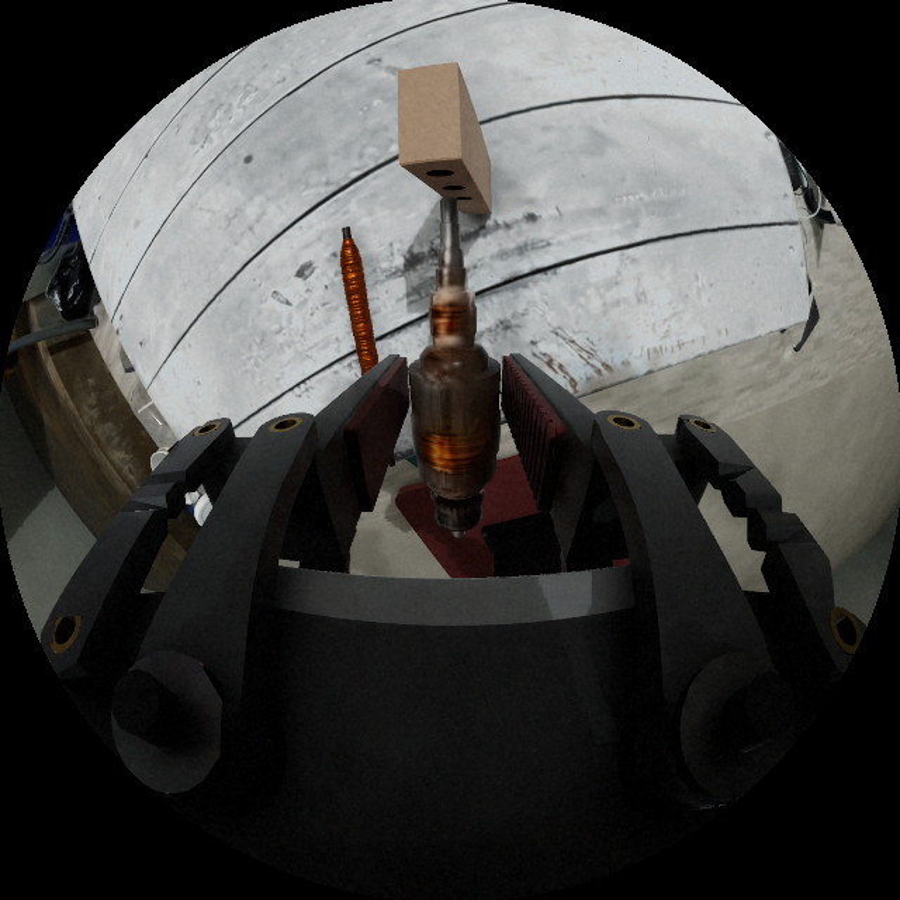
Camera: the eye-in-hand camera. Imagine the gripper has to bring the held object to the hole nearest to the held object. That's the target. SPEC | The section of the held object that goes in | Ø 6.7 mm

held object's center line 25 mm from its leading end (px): (451, 269)
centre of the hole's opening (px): (453, 187)
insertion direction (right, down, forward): [-0.03, -0.82, -0.57]
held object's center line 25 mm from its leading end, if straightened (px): (450, 269)
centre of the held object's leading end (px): (448, 198)
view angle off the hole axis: 77°
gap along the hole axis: 4.9 mm
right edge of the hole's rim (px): (465, 187)
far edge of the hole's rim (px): (453, 190)
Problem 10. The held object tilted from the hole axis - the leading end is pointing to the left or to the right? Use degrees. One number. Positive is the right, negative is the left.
0
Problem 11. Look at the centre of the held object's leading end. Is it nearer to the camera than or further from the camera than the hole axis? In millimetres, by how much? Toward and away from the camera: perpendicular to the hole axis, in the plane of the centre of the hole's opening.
Unclear from this view: probably between 9.0 mm nearer and 1.0 mm further. I'd look again from closer, or from another side.
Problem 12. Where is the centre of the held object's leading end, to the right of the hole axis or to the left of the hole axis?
left
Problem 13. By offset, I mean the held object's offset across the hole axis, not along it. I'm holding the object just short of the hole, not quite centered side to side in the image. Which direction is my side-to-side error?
Leftward.
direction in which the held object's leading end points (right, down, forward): [-0.03, -0.83, -0.56]
